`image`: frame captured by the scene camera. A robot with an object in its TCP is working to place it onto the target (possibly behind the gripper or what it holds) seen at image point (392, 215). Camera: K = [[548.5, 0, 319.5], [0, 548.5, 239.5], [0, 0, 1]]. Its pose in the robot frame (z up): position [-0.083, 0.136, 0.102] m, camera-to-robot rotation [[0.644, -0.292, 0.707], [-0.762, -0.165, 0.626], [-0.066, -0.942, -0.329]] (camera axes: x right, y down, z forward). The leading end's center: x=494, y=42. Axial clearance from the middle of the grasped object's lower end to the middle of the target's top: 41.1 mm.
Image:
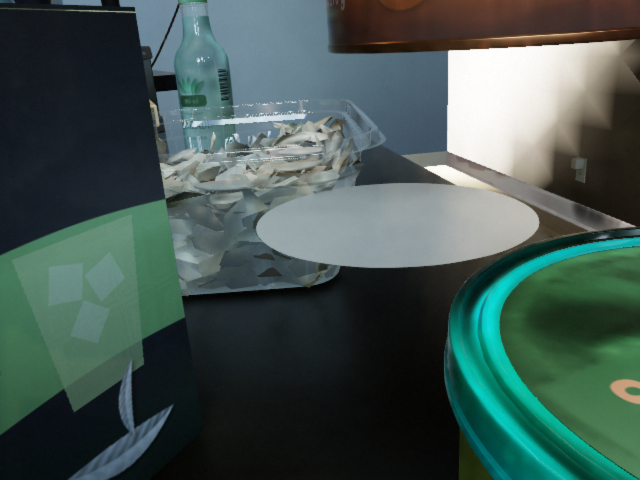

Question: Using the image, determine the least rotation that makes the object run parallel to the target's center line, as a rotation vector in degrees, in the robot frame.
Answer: [-1, 1, 0]
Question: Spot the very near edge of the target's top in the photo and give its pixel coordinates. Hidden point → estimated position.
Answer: x=377, y=267
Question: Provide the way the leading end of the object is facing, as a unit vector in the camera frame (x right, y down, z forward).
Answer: [0.06, 0.94, 0.35]
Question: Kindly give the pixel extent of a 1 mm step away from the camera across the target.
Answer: 1.2
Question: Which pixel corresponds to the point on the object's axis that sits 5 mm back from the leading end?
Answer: x=495, y=20
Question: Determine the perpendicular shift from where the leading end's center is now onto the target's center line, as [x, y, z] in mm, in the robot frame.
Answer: [-25.0, 15.3, 0.0]
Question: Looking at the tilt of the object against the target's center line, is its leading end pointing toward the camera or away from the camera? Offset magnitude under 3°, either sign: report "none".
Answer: none
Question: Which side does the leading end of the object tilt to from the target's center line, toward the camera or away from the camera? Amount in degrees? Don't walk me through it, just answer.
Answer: Away, 1°
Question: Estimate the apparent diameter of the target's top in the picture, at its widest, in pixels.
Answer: 281 px
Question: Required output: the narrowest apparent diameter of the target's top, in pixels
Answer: 84 px
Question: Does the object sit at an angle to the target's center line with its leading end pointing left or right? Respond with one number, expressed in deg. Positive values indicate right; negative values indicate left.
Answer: -1
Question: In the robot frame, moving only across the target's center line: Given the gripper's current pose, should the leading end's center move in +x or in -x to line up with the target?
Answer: -x
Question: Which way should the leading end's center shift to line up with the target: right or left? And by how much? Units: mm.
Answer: Left, 25 mm
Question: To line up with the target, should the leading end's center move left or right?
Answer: Left
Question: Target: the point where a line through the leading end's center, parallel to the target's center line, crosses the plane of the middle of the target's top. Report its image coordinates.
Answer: x=489, y=199
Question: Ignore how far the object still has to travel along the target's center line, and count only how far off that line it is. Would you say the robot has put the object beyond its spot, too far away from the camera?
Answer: Yes
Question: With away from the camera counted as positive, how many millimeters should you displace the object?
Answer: -15 mm
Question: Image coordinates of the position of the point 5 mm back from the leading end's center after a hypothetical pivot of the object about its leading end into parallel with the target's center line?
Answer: x=495, y=20
